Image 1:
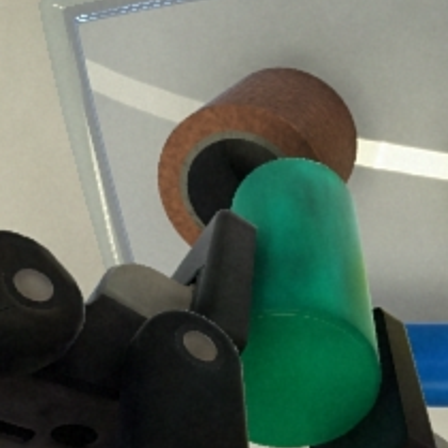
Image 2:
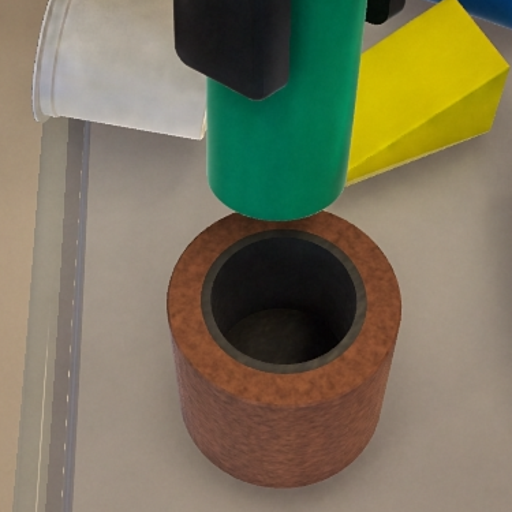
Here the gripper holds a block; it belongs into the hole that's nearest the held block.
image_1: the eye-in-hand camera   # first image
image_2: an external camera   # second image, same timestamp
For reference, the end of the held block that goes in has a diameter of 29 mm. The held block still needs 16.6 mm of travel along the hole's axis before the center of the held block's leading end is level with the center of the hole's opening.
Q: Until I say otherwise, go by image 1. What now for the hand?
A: Tilt the block's tail end 14° left, pivoting on its leading end. Shift the block 18.9 mm left and 3.7 mm down in the image. Then guide it straight in.
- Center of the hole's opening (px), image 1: [240, 193]
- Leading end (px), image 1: [293, 214]
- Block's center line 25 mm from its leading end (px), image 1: [293, 268]
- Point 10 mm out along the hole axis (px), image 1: [227, 208]
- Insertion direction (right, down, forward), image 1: [0.26, -0.39, 0.88]
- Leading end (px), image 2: [276, 177]
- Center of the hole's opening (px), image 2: [283, 298]
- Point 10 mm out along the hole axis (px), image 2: [284, 273]
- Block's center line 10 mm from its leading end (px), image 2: [278, 138]
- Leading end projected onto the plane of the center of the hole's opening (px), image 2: [275, 222]
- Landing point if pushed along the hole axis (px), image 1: [309, 187]
